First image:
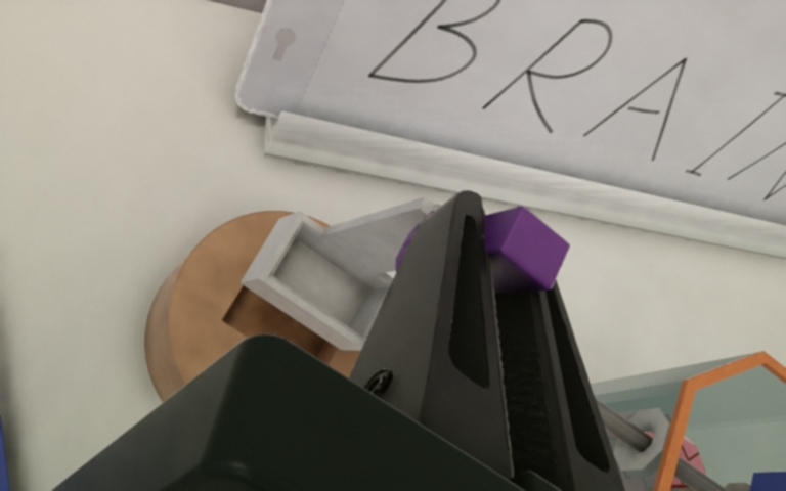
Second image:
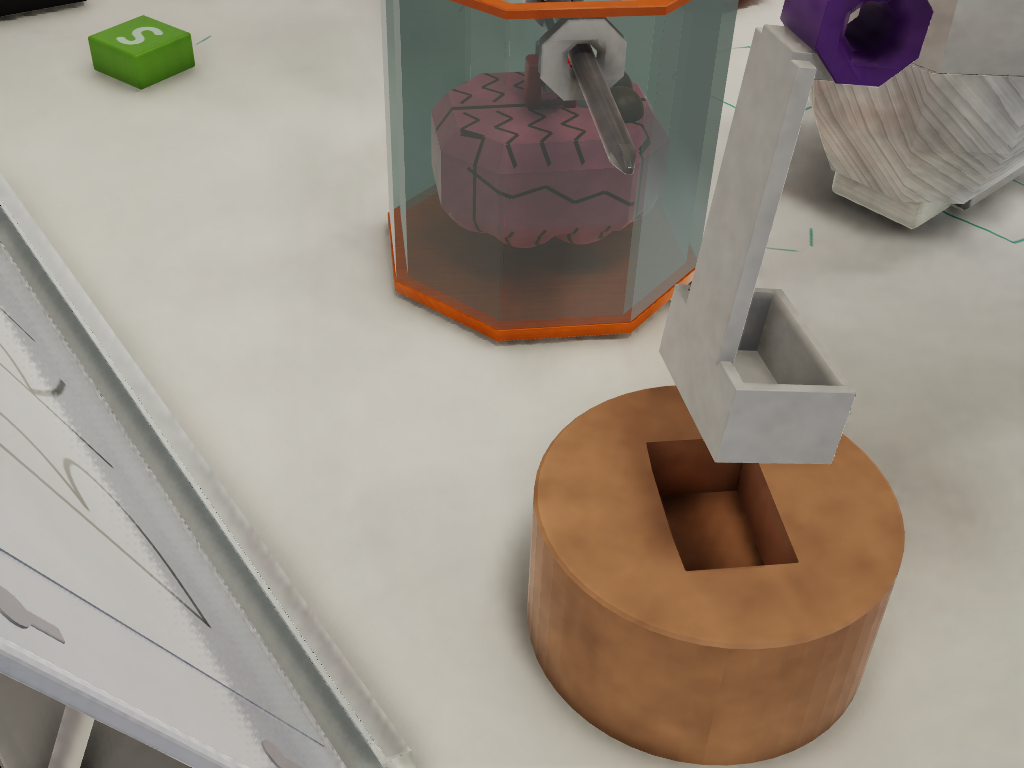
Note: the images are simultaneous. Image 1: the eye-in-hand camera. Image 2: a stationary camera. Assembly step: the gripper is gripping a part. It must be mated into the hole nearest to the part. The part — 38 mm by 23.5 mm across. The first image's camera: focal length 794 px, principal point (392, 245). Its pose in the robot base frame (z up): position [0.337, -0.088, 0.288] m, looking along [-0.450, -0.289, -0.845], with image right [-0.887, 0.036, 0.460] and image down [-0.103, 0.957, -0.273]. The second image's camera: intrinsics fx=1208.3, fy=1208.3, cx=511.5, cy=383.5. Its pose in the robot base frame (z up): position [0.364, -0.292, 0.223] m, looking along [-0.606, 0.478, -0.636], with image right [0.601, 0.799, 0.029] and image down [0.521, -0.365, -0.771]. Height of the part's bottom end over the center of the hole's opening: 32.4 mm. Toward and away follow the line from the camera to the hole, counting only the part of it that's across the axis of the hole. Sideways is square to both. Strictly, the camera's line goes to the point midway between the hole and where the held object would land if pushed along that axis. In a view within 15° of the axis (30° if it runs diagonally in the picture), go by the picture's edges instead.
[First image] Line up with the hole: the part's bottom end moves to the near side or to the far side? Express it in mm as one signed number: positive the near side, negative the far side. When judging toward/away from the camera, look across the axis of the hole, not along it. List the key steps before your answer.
The first image: leading end at (311, 285), hole at (288, 321)
The second image: leading end at (740, 405), hole at (717, 499)
Let g be the gap along the axis, d the offset away from the first image's camera, and s the offset downward in the first image
s ≈ -6.5 mm
In the first image it looks 11.1 mm out along the axis: 0.39 g + 0.92 d + 0.03 s = 11.1
In the second image it looks 18.8 mm out along the axis: 0.72 g + 0.07 d + 0.69 s = 18.8
Solving: g = 32.5 mm, d = -1.5 mm
Answer: -1.5
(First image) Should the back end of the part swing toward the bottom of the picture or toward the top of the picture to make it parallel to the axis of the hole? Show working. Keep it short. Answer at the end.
Leading end at (311, 285)
50 mm back along its center line: (391, 271)
If it were straight, that would be at (386, 238)
The difference has a component of 31.3 px toward the bottom of the picture
At about 4.05 px/mm, that's 31.3 / 4.05 = 7.7 mm
Its back end leans asin(7.7 / 50) = 9° that way, so its leading end points toward the top of the picture
Answer: Up
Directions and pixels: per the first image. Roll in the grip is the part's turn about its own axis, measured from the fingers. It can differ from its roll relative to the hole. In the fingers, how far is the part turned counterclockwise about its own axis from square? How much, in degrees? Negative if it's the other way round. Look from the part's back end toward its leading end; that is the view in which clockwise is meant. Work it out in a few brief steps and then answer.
Across its leading end, its midline runs from (292, 317) to (329, 253)
Square in the fingers, that would run from (292, 318) to (328, 253)
So it's rolled about 1° clockwise
Answer: -1
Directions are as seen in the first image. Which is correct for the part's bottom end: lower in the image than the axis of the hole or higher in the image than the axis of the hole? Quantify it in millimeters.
6.5 mm higher
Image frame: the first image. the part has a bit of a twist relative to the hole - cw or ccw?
ccw
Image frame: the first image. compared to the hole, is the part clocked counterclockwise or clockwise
counterclockwise
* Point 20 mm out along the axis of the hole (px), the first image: (310, 309)
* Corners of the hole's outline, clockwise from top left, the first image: (258, 260), (350, 323), (318, 383), (221, 320)
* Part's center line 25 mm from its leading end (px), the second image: (773, 292)
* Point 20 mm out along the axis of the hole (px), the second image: (730, 430)
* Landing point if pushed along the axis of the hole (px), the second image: (717, 521)
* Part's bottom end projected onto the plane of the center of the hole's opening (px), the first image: (274, 307)
